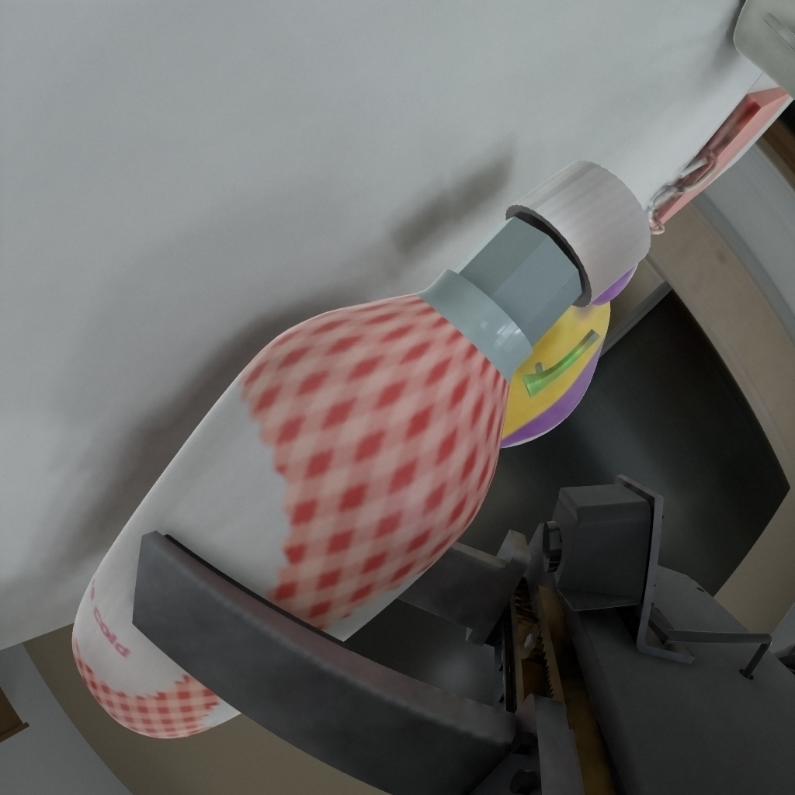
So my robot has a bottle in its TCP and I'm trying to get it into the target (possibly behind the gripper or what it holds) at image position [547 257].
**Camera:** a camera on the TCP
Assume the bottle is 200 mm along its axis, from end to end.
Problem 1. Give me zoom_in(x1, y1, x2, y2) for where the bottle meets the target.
zoom_in(260, 120, 670, 530)
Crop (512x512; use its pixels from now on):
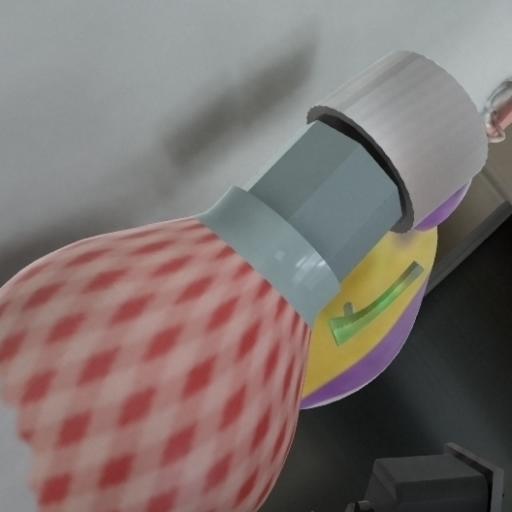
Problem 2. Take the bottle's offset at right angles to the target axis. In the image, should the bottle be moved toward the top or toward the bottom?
Bottom
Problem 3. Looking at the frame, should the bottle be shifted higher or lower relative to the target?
Lower
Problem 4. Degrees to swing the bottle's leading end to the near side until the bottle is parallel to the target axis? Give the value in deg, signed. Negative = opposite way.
-1
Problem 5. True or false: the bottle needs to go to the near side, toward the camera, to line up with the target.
False
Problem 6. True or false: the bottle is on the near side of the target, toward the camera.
True
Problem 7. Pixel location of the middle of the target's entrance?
(358, 170)
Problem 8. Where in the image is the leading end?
(351, 169)
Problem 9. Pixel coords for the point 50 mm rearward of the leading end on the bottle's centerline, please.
(166, 362)
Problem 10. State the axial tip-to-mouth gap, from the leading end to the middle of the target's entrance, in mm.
2.5 mm
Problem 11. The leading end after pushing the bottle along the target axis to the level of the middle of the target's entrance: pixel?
(361, 162)
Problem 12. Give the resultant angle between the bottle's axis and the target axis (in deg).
8°
